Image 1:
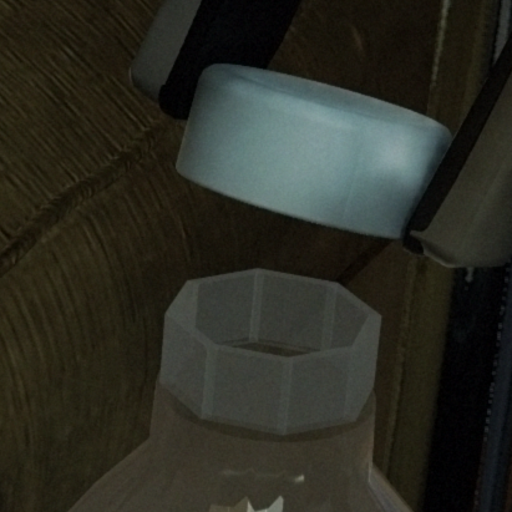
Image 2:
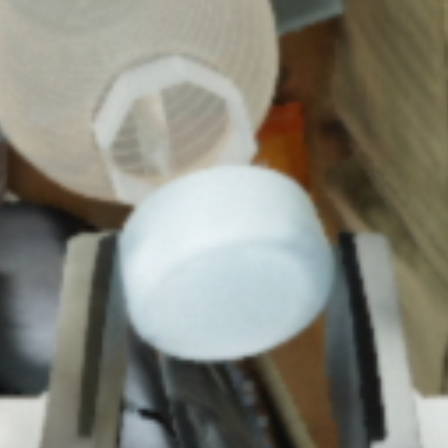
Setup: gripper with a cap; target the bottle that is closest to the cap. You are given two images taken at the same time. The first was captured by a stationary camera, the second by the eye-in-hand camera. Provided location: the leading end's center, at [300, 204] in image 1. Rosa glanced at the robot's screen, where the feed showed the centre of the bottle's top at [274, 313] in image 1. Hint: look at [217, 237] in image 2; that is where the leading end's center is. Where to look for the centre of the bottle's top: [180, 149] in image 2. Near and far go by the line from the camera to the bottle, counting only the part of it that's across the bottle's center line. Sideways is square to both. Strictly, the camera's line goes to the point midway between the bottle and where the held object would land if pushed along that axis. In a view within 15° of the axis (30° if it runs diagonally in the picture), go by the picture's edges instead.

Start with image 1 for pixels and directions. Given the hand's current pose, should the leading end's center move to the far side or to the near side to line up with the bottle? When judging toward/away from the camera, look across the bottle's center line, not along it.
near side
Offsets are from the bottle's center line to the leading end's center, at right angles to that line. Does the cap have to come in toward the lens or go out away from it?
in
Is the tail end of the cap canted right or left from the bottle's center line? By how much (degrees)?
9° right
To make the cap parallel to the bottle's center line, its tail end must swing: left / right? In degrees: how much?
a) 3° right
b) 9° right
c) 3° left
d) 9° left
d
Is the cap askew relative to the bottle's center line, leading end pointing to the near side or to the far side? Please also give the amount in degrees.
17° to the near side
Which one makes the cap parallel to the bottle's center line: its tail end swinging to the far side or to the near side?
near side
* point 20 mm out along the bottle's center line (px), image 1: [291, 150]
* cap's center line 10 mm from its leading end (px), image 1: [323, 120]
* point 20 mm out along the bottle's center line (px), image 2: [209, 207]
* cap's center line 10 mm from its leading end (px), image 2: [232, 288]
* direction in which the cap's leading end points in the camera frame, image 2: [-0.22, -0.64, 0.74]
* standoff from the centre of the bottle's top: 0.009 m
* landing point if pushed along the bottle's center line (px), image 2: [205, 211]
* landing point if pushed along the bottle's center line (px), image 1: [293, 272]
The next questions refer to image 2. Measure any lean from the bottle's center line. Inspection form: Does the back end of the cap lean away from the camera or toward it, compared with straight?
The back end leans 17° away from the camera.
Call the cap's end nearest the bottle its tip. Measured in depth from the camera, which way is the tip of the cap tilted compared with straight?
Toward the camera
